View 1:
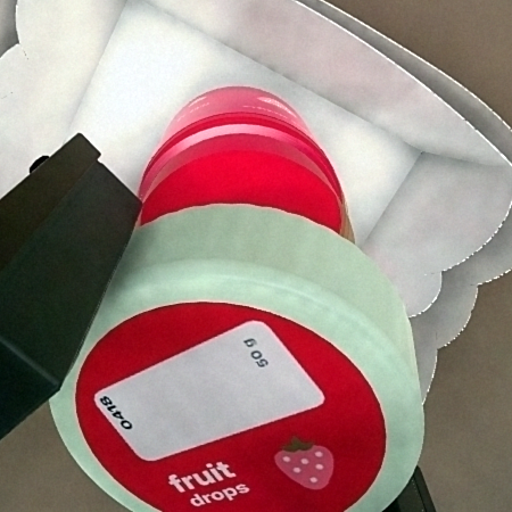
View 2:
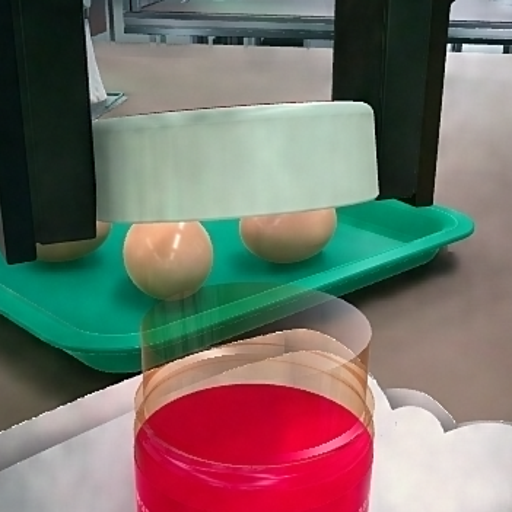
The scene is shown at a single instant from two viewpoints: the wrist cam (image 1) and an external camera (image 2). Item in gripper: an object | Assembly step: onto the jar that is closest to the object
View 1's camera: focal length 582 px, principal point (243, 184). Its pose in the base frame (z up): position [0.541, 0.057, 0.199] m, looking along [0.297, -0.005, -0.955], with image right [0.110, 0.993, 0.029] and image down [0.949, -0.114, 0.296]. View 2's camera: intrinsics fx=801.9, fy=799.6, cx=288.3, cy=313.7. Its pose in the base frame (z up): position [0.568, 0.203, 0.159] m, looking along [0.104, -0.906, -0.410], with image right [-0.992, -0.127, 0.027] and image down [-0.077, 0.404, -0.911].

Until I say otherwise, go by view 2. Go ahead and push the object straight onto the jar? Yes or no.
No. Swing the object's rear end 5 deg right and 12 deg closer to the camera, pivoting on its leading end. Shift the object 4.1 mm right and 1.6 mm closer to the camera. Then slide it straight on.
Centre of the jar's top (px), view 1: (242, 261)
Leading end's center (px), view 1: (244, 346)
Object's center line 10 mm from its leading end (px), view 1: (234, 390)
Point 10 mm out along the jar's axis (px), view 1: (243, 283)
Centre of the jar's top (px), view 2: (256, 323)
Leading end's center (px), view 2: (236, 206)
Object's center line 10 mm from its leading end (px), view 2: (232, 154)
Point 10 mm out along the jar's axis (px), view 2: (257, 278)
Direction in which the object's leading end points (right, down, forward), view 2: [0.07, 0.97, 0.21]
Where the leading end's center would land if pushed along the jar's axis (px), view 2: (236, 320)
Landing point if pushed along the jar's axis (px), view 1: (240, 280)
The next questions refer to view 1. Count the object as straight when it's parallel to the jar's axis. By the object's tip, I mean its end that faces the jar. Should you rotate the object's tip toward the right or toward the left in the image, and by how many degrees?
Toward the left, 11°
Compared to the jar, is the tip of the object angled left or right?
Right.
